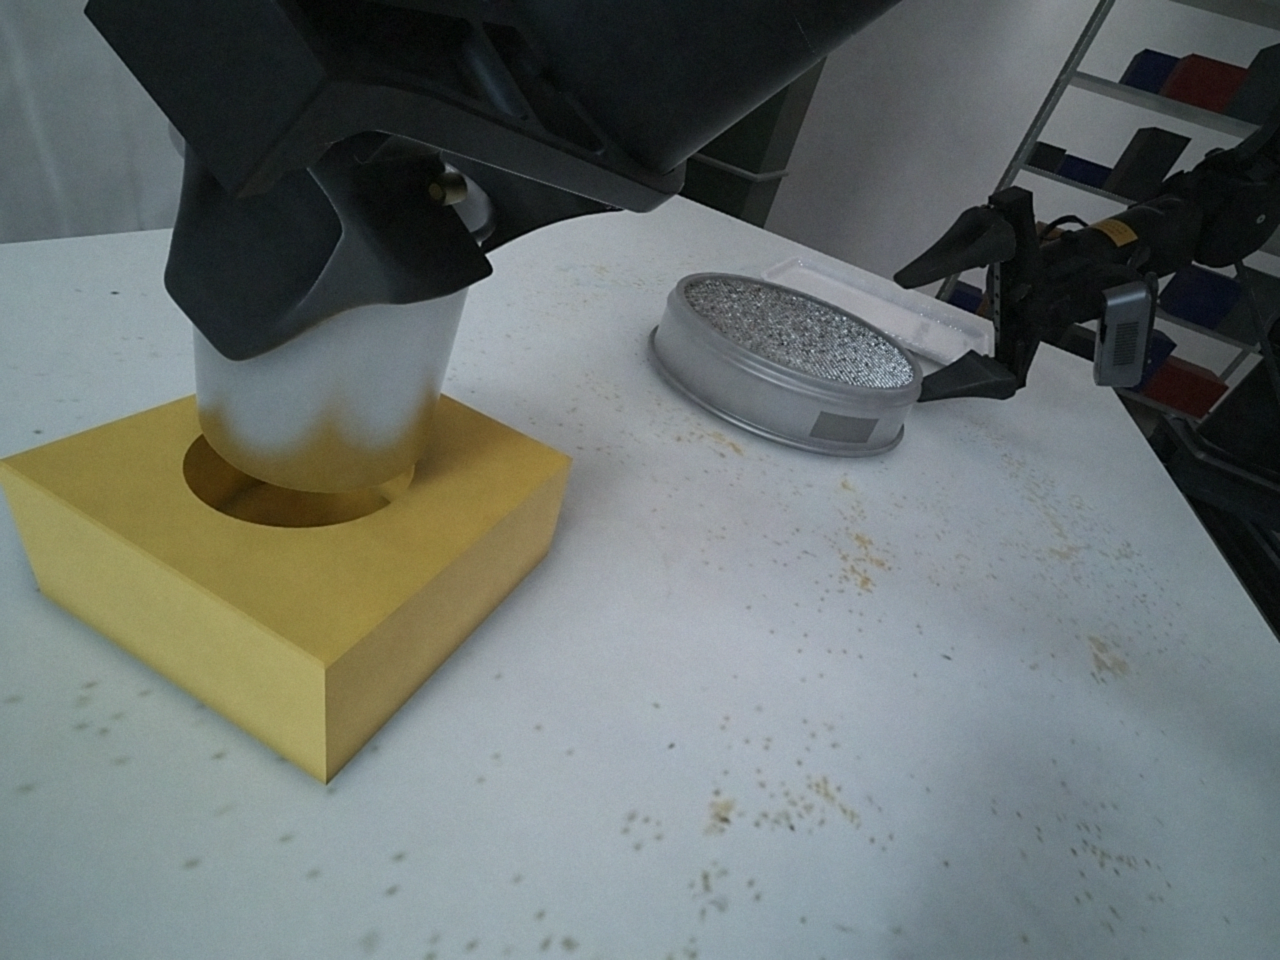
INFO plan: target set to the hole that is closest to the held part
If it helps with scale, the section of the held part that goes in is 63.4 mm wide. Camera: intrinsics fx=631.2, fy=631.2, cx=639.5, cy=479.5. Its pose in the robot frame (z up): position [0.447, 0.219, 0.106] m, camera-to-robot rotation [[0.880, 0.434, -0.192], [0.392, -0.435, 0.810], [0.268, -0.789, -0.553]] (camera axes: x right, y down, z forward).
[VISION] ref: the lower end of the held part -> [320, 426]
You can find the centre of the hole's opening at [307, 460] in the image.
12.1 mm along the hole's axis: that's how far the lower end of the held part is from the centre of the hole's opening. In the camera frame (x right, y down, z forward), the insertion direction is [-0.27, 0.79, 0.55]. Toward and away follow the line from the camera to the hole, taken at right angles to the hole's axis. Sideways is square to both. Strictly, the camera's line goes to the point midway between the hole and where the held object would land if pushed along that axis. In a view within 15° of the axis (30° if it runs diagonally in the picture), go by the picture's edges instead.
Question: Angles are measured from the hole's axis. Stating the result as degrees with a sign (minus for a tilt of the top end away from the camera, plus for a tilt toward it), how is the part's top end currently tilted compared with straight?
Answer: +6°
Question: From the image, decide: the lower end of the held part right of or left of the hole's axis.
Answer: Right
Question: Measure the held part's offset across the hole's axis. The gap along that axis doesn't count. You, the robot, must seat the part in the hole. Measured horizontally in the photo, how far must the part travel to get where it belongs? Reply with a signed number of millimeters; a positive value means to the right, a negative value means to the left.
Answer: -4 mm
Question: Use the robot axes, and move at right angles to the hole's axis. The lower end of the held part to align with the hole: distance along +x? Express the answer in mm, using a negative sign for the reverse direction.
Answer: -2
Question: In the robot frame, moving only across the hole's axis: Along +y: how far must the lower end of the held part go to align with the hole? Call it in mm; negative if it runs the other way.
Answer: -3
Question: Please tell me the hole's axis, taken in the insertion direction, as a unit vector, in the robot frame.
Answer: [0.00, 0.00, -1.00]
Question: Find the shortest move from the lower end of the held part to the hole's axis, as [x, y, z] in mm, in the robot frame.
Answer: [-2.2, -3.5, 0.0]
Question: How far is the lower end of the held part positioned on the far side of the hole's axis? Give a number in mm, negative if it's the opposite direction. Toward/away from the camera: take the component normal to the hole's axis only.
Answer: 1
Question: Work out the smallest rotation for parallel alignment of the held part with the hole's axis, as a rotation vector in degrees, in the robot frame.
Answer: [0, -8, 0]
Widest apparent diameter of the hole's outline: 231 px
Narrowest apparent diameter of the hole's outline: 122 px
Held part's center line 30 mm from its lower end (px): [330, 345]
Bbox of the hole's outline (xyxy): [183, 405, 413, 527]
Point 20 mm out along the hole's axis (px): [305, 406]
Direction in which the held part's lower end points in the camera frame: [-0.38, 0.72, 0.58]
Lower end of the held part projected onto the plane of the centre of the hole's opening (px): [321, 458]
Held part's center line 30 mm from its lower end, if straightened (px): [319, 338]
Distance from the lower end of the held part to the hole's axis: 4 mm
